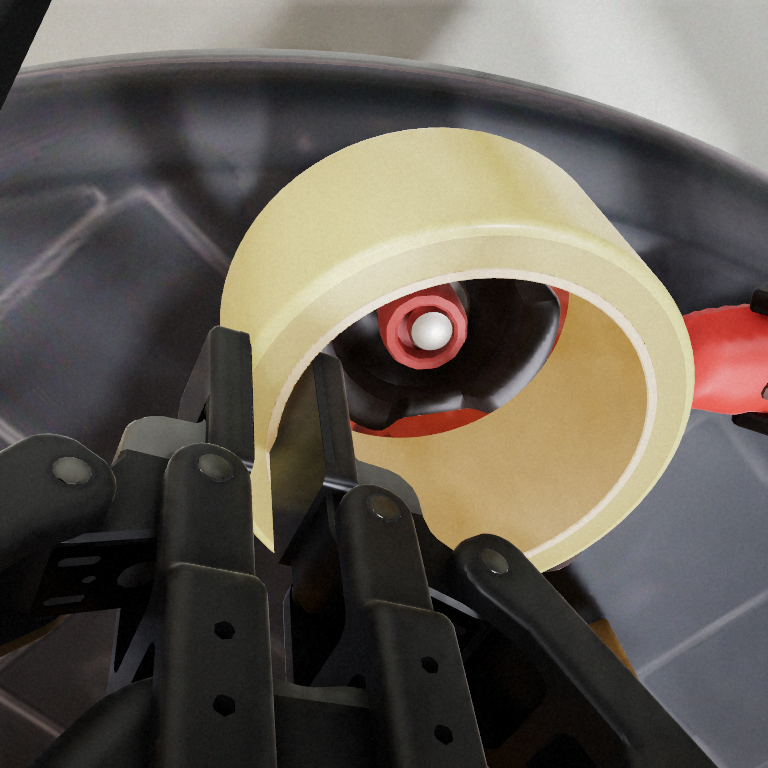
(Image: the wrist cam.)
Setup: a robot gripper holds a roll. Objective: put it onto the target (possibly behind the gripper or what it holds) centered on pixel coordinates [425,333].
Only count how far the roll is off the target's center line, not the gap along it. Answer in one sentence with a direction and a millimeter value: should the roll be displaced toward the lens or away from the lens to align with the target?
It should be displaced 10 mm away from the lens.
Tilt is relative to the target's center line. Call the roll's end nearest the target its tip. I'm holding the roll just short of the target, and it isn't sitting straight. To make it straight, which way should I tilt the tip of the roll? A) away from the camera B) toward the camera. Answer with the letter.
A
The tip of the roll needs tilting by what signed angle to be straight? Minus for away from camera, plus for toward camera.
-10.1°
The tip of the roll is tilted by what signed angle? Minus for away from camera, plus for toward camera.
+10.1°
